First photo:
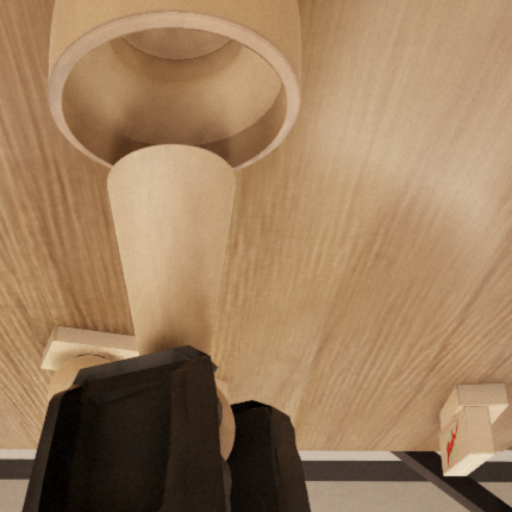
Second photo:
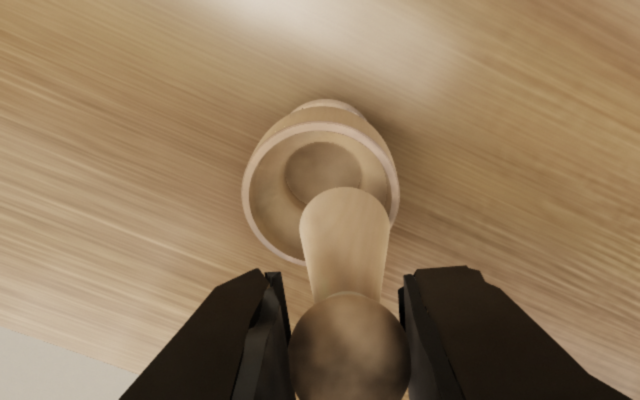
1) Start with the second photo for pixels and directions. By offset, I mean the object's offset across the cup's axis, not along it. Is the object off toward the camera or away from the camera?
away from the camera
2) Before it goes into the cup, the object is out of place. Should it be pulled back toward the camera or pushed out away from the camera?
Pulled back
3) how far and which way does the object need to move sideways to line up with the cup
7 mm left
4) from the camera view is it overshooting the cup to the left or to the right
to the right
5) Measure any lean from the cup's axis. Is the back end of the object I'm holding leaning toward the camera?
Yes.
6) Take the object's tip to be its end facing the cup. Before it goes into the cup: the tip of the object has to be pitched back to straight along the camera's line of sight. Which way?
Toward the lens
